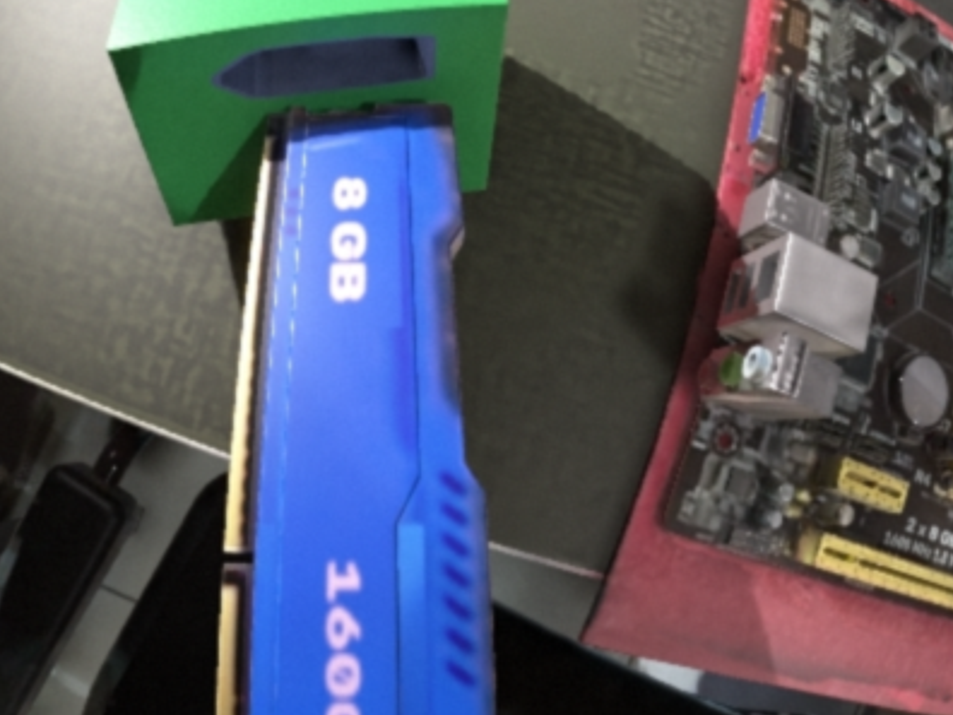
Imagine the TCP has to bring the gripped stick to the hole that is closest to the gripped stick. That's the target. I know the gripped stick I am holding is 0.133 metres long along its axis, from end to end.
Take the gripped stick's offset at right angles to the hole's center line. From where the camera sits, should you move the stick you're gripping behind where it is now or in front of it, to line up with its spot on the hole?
In front
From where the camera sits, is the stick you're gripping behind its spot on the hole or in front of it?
Behind
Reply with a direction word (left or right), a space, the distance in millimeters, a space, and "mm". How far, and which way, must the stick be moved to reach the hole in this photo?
left 5.2 mm
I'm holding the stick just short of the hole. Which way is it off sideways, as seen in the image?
Right.
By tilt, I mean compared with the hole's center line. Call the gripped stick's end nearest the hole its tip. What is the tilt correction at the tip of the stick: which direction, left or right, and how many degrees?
Left, 7°
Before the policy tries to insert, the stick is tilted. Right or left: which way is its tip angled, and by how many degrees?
Right, 7 degrees
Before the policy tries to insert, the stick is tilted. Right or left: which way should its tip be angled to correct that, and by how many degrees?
Left, 7 degrees
